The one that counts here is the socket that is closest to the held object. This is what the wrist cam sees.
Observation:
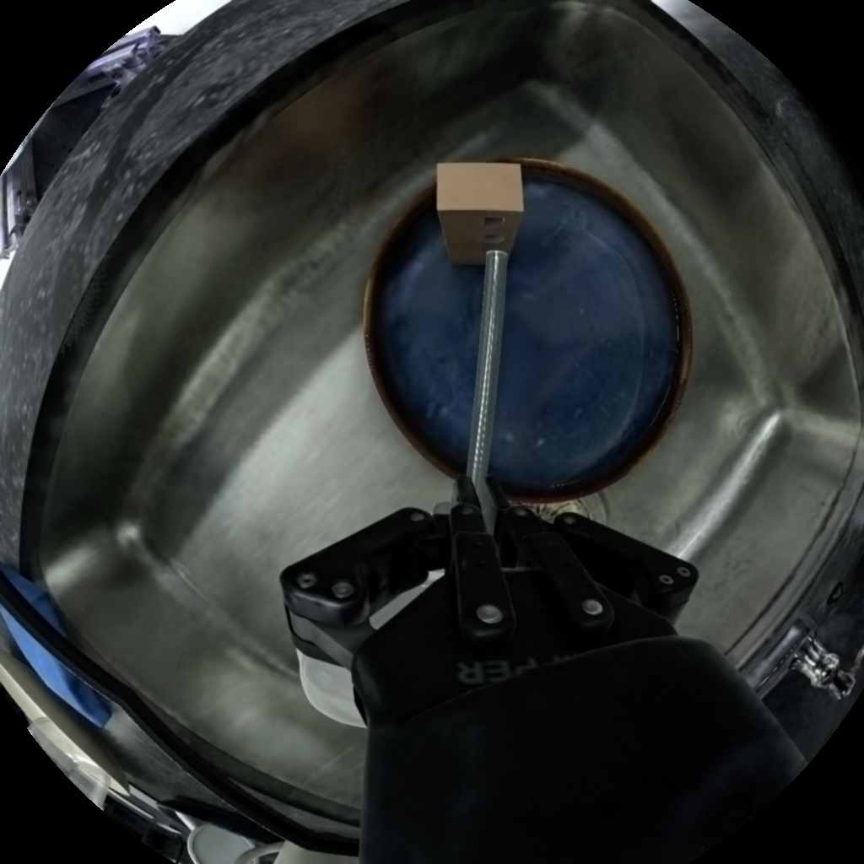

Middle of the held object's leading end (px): (496, 253)
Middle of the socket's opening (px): (492, 239)
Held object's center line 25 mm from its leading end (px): (493, 304)
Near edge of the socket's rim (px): (492, 234)
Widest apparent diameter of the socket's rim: 24 px
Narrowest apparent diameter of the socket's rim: 8 px
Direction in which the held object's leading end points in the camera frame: [0.08, -0.98, -0.18]
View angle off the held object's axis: 70°
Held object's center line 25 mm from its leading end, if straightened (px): (497, 304)
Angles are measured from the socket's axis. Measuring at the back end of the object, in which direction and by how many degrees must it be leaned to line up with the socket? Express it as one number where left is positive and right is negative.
-4°
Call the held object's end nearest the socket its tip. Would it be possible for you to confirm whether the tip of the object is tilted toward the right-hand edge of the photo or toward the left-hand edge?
It is tilted toward the right-hand edge.
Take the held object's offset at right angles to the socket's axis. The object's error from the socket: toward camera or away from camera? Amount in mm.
Toward camera, 2.2 mm.
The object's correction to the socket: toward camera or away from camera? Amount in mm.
Away from camera, 2.2 mm.
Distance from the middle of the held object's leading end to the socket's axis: 0.0030 m
